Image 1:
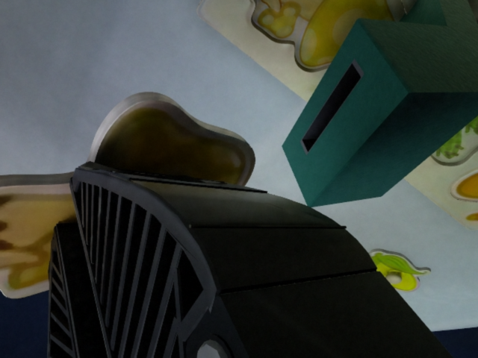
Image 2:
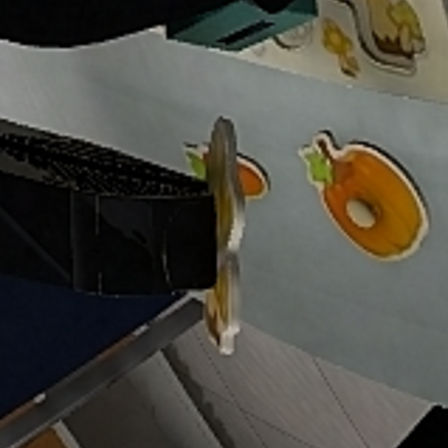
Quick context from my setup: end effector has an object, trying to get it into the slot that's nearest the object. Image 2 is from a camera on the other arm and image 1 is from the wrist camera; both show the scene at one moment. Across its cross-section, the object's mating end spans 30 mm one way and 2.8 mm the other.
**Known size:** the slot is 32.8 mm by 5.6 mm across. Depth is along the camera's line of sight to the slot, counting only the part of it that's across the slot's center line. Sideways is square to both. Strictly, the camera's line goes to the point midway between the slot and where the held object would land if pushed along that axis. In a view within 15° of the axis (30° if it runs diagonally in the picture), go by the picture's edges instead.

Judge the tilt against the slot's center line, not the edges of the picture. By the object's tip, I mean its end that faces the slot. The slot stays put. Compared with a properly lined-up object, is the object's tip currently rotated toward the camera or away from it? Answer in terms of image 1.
The tip is rotated 3° away from the camera.
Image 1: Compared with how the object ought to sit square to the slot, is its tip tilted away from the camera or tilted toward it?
Away from the camera
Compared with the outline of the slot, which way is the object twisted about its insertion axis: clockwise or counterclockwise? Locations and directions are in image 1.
It's twisted counterclockwise.
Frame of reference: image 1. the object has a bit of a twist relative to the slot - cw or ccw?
ccw
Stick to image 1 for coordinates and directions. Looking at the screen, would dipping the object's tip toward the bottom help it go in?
Yes
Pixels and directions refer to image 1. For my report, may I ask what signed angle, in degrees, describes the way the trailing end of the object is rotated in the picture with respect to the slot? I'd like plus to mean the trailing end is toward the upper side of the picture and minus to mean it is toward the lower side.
-15°
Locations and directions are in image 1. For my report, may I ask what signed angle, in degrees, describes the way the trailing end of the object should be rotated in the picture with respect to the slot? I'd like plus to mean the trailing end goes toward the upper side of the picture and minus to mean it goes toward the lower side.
+15°
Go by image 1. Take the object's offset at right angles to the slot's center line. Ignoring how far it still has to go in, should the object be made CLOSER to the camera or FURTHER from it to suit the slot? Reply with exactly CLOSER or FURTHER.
FURTHER
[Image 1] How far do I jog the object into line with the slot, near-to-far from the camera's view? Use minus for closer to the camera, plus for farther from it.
+6 mm
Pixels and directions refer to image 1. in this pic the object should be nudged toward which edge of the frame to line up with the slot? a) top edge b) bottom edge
a
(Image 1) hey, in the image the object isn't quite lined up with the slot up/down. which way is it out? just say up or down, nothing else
down
